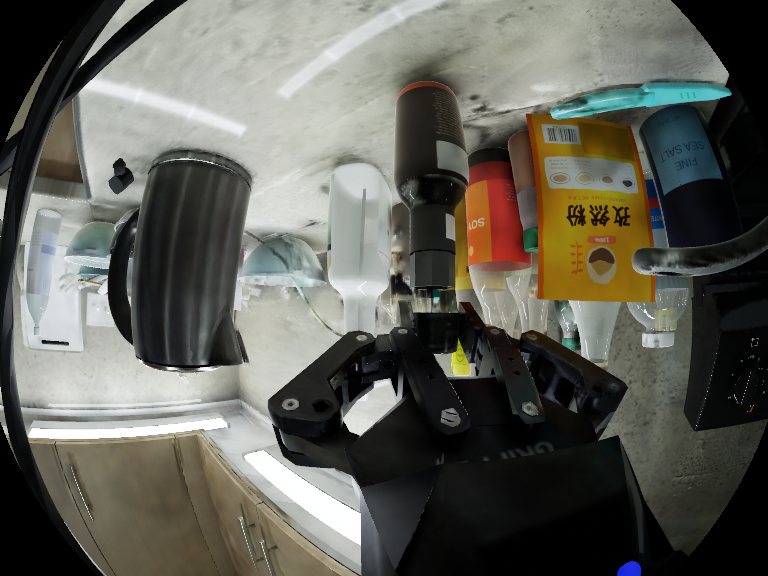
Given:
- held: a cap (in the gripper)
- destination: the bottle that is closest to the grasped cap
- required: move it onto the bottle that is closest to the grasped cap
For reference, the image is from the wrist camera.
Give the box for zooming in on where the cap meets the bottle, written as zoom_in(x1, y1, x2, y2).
zoom_in(390, 260, 500, 370)
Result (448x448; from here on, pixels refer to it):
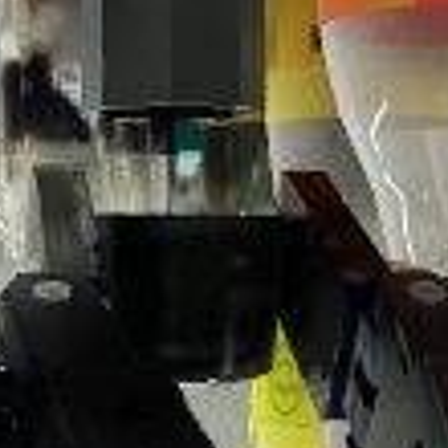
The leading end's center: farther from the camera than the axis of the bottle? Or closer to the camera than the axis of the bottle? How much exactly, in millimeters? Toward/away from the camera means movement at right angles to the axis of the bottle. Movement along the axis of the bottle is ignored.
Can't tell exactly from this view: probably between 3 mm closer and 24 mm farther. A closer look or another angle would help.
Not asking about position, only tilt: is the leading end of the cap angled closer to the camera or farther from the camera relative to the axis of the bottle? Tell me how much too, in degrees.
1° closer
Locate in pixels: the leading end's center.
(173, 213)
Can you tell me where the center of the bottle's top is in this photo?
(174, 113)
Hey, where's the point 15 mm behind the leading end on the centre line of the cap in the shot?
(171, 310)
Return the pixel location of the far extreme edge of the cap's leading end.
(173, 211)
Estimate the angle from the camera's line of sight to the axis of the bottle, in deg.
85
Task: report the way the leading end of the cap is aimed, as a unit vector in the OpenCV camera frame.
[0.01, -1.00, 0.07]
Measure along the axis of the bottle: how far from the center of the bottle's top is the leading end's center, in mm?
15 mm
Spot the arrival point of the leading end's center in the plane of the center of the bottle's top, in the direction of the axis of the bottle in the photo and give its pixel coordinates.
(172, 113)
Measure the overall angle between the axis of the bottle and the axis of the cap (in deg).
1
